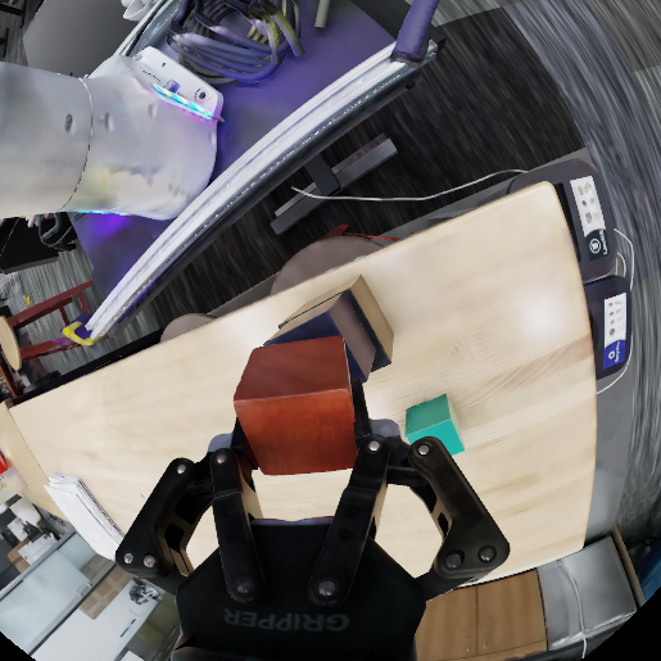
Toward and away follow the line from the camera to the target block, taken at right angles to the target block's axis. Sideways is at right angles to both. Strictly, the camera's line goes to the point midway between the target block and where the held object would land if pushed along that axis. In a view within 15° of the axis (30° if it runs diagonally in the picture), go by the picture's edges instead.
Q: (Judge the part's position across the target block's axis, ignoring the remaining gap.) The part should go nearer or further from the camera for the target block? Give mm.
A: Nearer, 3 mm.
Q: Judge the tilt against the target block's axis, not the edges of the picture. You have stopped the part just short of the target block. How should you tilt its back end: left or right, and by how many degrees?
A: Left, 15.3°
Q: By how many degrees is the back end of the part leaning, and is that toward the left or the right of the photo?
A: 15.3°, toward the right.
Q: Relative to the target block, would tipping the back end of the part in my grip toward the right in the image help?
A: No
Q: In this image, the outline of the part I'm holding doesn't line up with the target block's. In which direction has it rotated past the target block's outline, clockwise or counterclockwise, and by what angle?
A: Clockwise, 21.1°.
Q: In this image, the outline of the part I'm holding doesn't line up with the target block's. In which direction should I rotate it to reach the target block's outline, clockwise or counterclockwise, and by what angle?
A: Counterclockwise, 21.1°.
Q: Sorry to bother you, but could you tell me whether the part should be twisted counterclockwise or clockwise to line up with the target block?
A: Counterclockwise
